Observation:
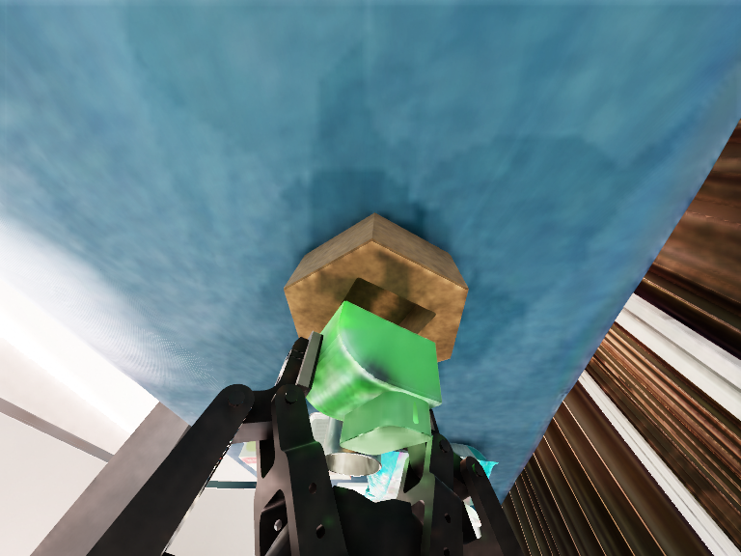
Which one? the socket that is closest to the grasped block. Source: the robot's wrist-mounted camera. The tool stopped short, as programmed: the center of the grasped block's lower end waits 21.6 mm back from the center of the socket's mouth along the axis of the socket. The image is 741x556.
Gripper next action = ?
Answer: Swing the grasped block's back end 3° to the right and 7° nearer to the camera, pivoting on its leading end. Turn it 3° anticlockwise, as seen from its back end. Shift the grasped block 6 mm to the right and 3 mm further from the camera. Then guide it straight in.
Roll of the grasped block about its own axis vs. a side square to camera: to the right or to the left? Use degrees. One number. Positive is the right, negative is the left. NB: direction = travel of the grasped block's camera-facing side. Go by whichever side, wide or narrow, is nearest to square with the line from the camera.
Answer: 25
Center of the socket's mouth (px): [374, 327]
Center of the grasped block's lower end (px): [365, 347]
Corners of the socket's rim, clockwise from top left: [357, 276], [437, 313], [387, 364], [319, 339]
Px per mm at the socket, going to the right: 1.3
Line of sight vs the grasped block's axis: 58°
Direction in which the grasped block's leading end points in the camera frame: [0.11, -0.64, 0.76]
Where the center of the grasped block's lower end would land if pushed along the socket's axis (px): [367, 323]
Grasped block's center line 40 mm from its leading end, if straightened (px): [359, 410]
